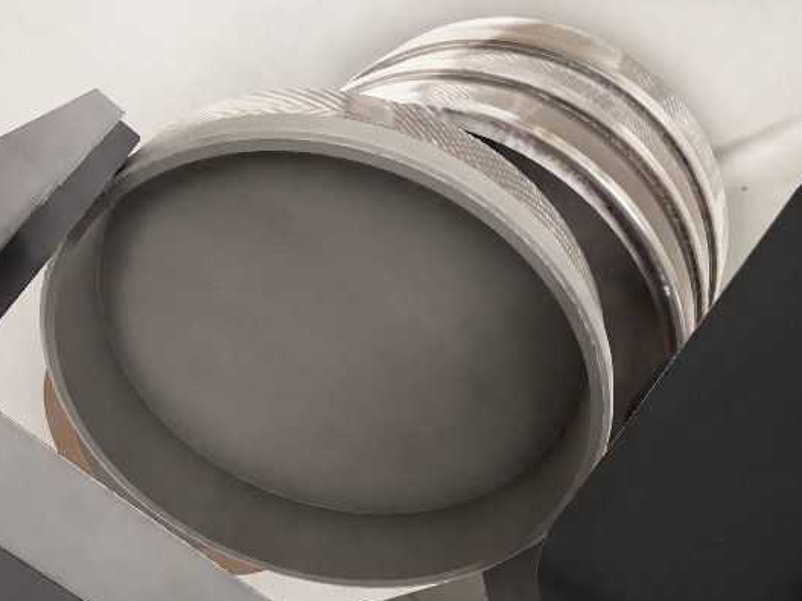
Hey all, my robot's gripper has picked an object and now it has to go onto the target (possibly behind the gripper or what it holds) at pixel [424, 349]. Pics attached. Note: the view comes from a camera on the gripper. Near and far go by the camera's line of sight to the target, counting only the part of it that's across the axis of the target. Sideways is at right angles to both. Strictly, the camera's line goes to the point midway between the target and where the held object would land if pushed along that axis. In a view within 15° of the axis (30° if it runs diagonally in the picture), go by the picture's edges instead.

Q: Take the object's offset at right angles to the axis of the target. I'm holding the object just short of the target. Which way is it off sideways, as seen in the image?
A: Left.
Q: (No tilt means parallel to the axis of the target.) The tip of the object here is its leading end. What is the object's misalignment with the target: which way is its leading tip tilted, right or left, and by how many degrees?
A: Left, 13.4 degrees
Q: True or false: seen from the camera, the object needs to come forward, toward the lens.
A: False
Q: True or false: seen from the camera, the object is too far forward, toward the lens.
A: True
